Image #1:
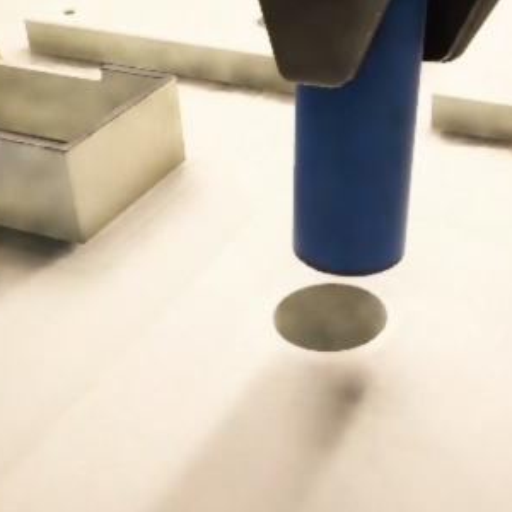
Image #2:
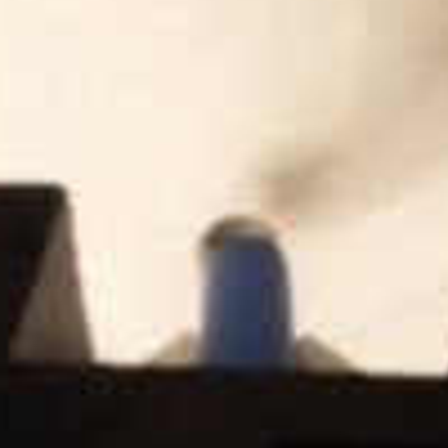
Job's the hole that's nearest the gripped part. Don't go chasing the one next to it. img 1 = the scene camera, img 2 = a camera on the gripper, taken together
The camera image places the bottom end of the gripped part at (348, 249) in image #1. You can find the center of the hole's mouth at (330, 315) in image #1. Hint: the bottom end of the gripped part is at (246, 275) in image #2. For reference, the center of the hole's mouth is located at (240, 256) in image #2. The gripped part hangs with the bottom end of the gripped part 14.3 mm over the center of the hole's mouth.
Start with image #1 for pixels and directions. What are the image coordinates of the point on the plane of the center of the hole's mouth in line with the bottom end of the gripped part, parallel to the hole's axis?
(350, 330)

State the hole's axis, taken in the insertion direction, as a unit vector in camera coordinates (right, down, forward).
[0.01, 0.84, 0.54]

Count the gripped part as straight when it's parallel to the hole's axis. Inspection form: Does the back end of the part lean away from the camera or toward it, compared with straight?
The back end leans 3° away from the camera.

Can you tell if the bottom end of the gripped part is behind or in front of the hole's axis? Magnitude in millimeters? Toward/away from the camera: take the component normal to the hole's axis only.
4.0 mm in front

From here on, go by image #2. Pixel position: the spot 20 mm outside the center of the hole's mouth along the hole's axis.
(248, 320)

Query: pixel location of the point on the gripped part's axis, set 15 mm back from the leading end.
(246, 327)

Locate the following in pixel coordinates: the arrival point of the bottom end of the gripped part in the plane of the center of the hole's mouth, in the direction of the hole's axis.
(240, 233)

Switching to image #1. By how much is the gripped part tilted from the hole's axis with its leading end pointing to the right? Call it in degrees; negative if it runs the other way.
-4

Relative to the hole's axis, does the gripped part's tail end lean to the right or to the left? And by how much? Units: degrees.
4° right

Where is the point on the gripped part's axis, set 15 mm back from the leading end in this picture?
(353, 151)

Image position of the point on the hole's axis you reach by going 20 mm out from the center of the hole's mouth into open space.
(326, 200)
